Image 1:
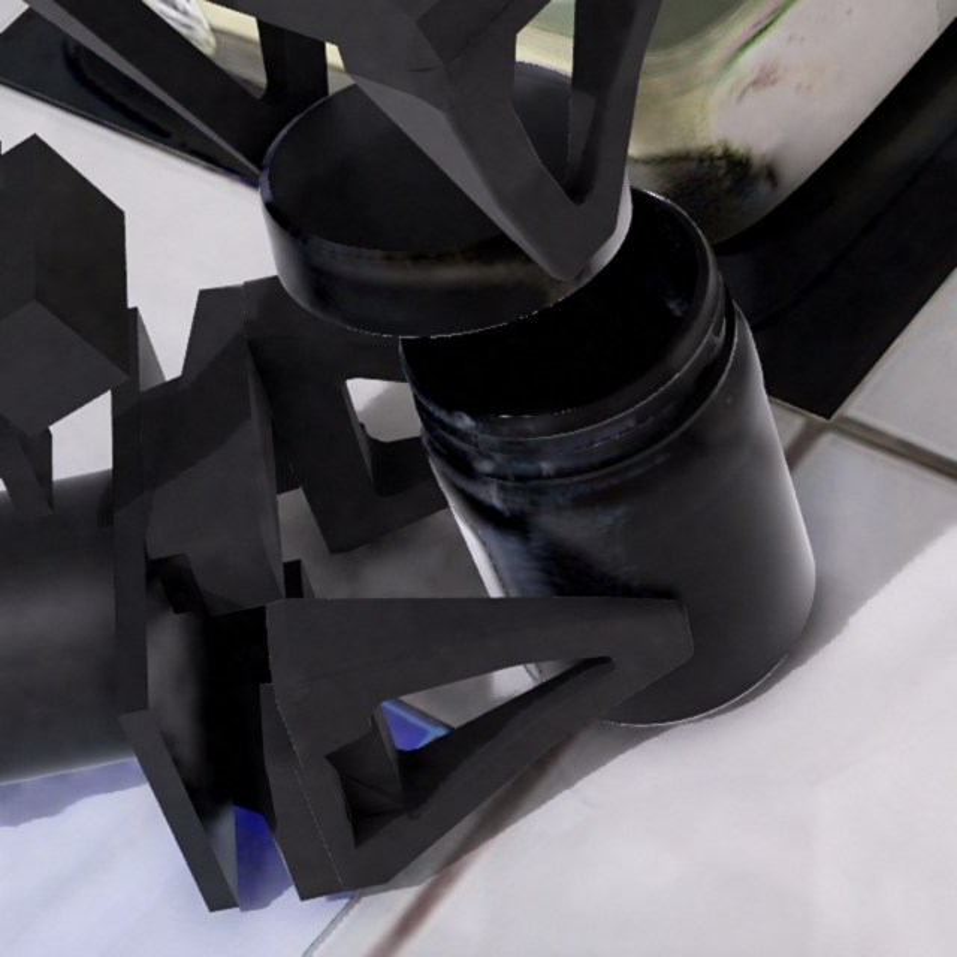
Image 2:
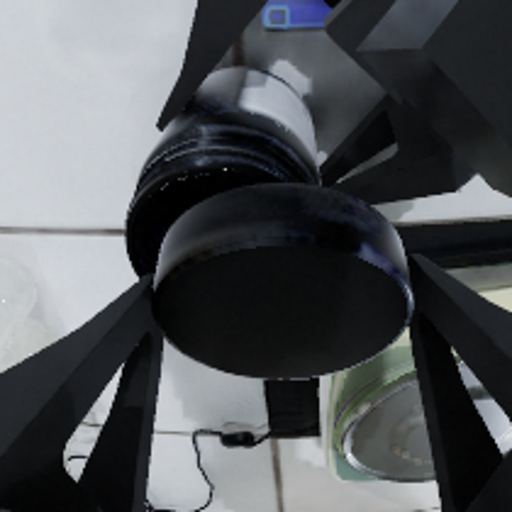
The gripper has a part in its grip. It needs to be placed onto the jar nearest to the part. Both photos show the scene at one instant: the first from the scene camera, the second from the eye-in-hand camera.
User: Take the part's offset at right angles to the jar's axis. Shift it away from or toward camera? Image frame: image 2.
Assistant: Away
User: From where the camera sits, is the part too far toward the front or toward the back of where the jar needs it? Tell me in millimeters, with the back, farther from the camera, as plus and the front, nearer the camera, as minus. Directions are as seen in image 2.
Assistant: -5 mm
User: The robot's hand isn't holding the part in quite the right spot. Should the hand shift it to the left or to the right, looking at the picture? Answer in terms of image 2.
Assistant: It should shift it to the left.
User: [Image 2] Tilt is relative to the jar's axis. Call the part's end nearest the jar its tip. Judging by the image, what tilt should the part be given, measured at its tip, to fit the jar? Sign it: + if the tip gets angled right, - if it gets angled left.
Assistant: 3°
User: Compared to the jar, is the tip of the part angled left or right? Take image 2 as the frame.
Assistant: Left.
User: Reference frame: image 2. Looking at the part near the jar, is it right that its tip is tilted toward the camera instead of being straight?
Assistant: Yes
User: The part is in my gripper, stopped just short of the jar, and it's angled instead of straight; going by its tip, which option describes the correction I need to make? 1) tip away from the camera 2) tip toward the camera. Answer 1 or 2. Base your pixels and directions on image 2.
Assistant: 1
